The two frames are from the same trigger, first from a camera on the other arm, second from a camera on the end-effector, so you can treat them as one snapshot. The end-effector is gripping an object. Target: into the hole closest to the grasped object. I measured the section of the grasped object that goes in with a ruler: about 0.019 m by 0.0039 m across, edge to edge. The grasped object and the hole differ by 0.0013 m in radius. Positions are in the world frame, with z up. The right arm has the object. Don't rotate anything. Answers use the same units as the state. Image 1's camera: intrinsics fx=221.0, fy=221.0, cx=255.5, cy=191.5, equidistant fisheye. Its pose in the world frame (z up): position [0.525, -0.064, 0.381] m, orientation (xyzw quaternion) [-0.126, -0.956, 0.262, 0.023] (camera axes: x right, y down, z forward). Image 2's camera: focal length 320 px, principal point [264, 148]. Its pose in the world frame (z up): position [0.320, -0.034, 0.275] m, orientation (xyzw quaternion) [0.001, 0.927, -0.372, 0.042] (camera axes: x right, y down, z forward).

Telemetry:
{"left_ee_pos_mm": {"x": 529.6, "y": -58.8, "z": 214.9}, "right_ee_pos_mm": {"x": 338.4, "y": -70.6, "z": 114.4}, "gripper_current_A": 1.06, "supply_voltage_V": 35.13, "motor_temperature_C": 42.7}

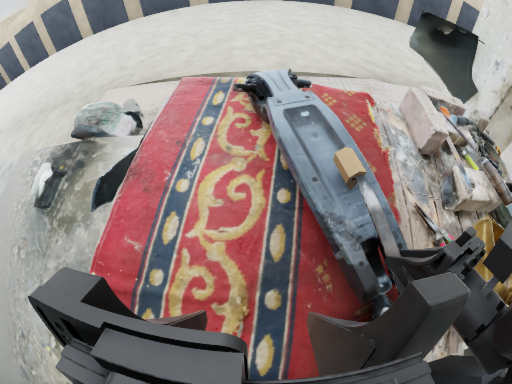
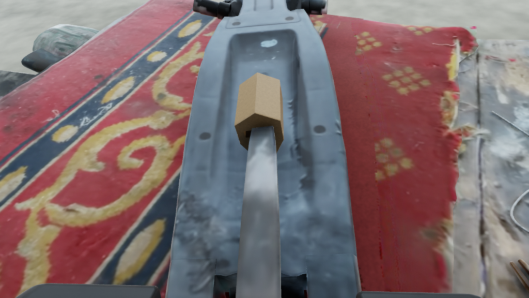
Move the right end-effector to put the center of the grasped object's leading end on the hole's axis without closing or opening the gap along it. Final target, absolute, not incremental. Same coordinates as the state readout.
{"x": 341.1, "y": -70.6, "z": 109.1}

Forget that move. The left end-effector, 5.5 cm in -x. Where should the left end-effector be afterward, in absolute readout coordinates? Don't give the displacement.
{"x": 474.6, "y": -58.8, "z": 214.9}
